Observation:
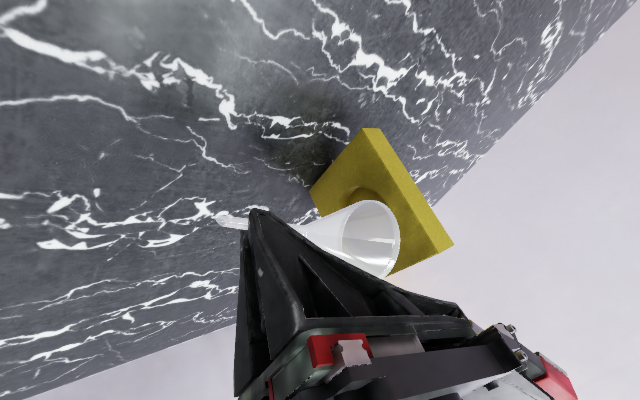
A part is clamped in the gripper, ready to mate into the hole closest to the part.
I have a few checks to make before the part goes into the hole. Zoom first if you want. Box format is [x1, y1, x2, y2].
[160, 100, 460, 400]
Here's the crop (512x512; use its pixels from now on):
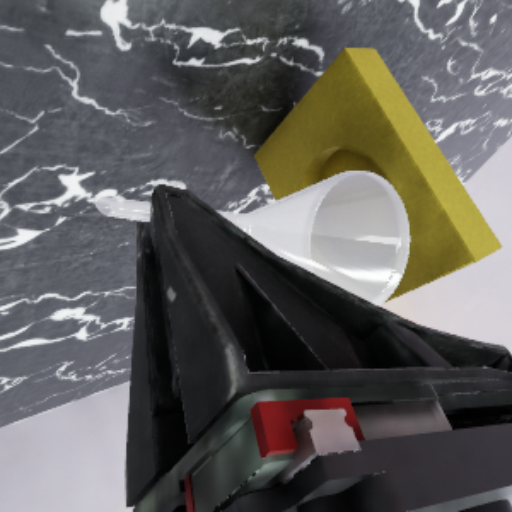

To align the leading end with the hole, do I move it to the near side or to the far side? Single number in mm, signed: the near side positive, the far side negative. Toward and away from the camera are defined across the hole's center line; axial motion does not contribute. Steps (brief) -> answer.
Leading end at (353, 240), hole at (345, 211)
Gap along the axis ≈ 11.4 mm
Pushed straight in, it lands at (370, 233)
Its miss has a component of 16.1 px to the near side
Scale that way ≈ 1.6 px/mm
Offset = 16.1 / 1.6 = 10.1 mm
So: -10.1

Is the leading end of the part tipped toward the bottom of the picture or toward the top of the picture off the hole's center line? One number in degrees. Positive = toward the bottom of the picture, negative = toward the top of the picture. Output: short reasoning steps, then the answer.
Leading end at (353, 240)
50 mm back along its center line: (256, 226)
If it were straight, that would be at (262, 273)
The difference has a component of 45.9 px toward the top of the picture
At about 2.76 px/mm, that's 45.9 / 2.76 = 16.6 mm
Its back end leans asin(16.6 / 50) = 19° that way, so its leading end points toward the bottom of the picture
So: +19
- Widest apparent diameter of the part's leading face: 141 px
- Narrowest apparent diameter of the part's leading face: 101 px
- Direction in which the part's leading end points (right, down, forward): [0.82, 0.18, 0.54]
